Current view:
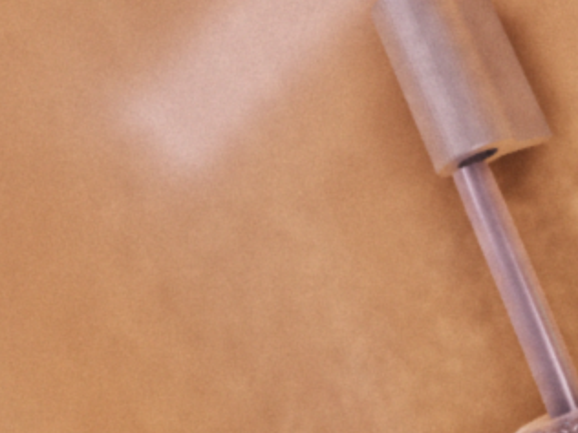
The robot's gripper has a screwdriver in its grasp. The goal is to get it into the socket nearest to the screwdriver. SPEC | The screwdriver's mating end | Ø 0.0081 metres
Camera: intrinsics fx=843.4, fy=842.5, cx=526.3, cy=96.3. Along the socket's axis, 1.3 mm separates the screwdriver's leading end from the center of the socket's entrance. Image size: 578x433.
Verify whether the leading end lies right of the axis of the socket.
No
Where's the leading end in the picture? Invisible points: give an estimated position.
x=469, y=168
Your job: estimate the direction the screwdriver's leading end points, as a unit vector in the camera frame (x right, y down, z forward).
[-0.40, -0.88, 0.25]
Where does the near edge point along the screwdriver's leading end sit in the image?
x=468, y=165
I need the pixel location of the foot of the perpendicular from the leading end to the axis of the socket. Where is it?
x=480, y=163
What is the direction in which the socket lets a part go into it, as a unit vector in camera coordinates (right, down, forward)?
[-0.40, -0.88, 0.25]
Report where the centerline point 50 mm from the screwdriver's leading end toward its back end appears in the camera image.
x=567, y=402
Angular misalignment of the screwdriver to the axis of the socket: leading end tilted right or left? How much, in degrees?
0°
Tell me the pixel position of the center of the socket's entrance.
x=478, y=158
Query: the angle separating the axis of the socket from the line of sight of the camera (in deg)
78°
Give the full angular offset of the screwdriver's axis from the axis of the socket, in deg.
0°
